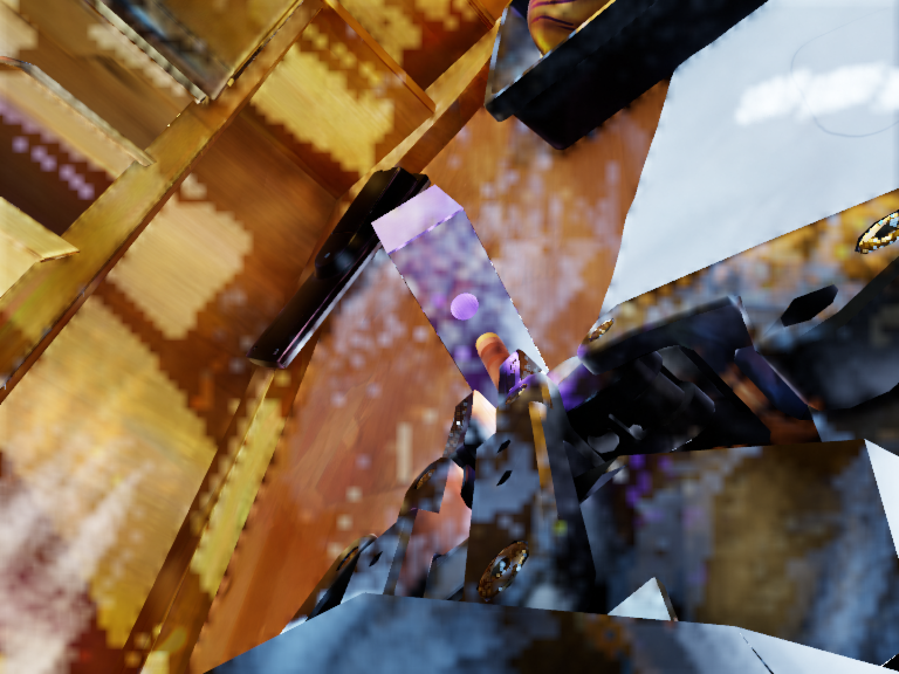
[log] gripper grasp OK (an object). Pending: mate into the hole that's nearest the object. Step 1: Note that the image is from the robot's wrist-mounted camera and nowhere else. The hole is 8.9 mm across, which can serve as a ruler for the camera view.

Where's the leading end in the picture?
[487, 342]
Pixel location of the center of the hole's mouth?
[464, 306]
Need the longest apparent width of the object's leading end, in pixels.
25 px
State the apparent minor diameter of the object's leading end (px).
20 px
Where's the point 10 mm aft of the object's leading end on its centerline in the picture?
[498, 361]
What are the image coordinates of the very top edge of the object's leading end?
[488, 332]
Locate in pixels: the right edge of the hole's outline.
[478, 305]
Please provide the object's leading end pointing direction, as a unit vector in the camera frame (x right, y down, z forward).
[-0.24, -0.52, 0.82]
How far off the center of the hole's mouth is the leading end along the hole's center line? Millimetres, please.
14 mm
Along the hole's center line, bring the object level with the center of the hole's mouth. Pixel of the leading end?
[475, 325]
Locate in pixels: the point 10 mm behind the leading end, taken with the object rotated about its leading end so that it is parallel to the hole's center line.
[497, 357]
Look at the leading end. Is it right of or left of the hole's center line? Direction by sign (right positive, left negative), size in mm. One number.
4
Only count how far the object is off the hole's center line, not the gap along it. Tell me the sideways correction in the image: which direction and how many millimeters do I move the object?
Left, 4 mm
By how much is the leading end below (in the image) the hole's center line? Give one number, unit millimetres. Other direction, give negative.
7
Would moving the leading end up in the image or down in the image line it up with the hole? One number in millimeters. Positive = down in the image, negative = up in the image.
-7
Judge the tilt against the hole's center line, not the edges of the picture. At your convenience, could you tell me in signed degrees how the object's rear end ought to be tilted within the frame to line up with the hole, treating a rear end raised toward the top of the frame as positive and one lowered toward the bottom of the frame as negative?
+8°
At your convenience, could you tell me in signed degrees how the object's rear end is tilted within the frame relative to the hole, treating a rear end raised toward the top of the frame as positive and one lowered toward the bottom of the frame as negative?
-8°
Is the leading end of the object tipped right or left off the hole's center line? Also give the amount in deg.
Left, 1°
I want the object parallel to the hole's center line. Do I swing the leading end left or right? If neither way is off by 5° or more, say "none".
none
